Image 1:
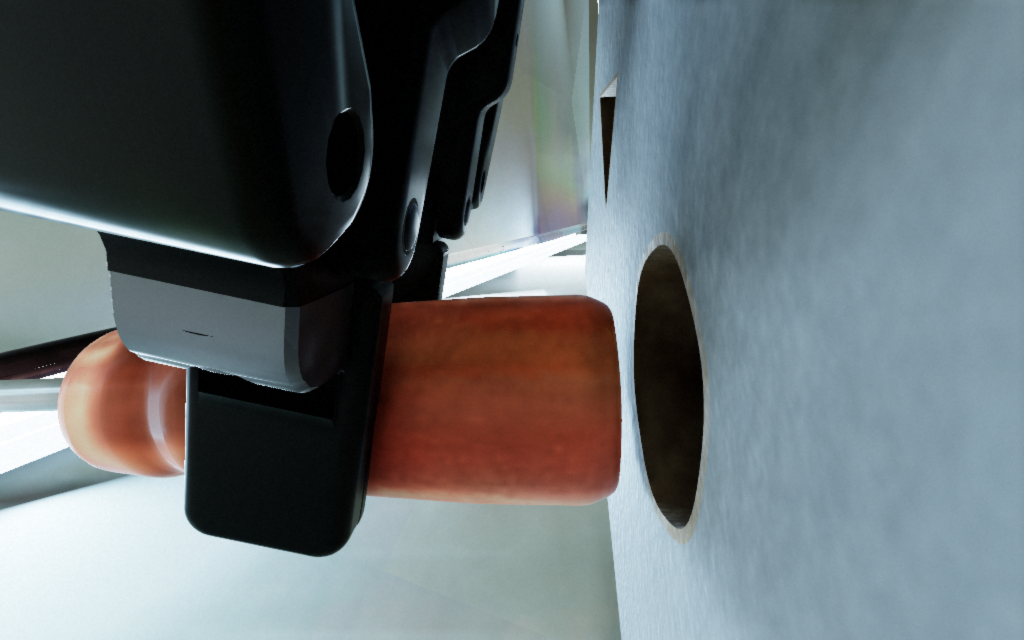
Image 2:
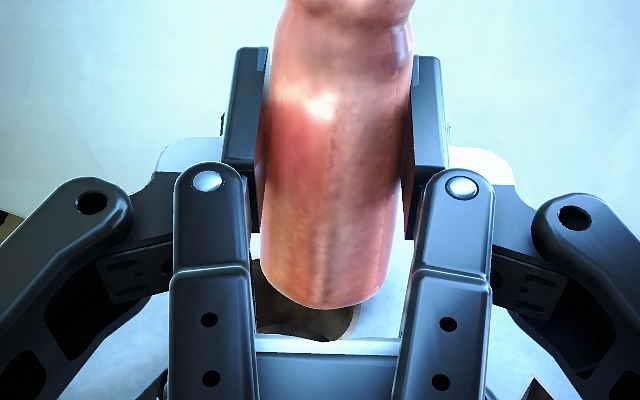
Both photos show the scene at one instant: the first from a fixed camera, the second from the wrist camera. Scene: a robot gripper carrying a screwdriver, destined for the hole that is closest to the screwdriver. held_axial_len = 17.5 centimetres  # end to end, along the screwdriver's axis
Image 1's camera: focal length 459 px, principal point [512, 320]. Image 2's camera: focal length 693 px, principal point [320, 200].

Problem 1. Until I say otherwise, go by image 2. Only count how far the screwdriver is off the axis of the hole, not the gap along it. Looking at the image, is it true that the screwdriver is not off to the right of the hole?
No

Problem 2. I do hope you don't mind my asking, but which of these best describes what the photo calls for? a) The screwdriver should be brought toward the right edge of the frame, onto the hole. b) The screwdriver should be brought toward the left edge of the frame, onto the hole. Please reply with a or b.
b

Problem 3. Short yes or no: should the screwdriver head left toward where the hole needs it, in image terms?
Yes

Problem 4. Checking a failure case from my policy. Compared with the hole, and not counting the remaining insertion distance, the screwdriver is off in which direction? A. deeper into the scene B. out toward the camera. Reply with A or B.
A

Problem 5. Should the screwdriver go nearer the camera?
Yes
